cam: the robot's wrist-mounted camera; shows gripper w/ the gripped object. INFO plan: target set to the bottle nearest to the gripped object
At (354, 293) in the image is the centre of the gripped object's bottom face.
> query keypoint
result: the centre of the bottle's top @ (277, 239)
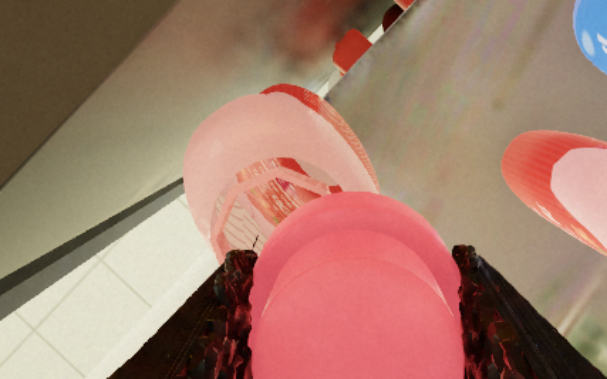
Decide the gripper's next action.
Move the gripped object 16.6 mm left. Then slide it straight on.
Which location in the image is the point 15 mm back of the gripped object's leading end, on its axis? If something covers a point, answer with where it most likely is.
(356, 328)
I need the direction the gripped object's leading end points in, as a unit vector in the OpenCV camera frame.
[0.03, 0.01, 1.00]
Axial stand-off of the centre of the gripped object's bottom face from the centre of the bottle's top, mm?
26.0 mm
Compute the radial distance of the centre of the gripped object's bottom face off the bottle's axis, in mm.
16.6
